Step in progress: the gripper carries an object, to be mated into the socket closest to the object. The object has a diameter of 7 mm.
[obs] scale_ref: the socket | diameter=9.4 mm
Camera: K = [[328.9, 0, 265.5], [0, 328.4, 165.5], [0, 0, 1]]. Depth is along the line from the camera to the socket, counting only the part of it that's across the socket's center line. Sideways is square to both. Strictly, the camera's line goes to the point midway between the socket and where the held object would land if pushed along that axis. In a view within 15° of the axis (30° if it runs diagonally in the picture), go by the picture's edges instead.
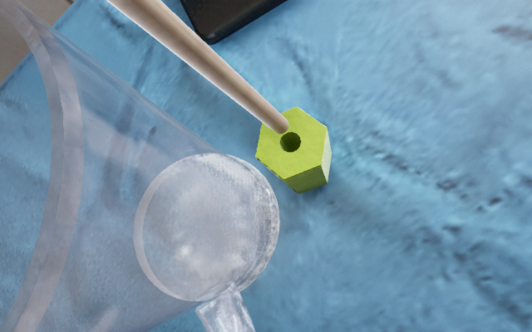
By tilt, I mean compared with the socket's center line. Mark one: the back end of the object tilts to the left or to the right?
left

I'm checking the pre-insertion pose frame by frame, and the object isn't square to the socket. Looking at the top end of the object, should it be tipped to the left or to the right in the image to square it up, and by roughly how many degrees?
To the right, about 9°

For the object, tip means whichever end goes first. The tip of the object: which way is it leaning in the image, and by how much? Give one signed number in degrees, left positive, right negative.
-9°

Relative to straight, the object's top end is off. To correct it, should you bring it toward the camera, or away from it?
toward

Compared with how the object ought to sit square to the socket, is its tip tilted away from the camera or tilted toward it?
Toward it

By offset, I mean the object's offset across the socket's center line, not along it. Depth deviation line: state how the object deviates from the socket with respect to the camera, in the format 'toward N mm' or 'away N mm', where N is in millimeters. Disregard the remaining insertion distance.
away 4 mm
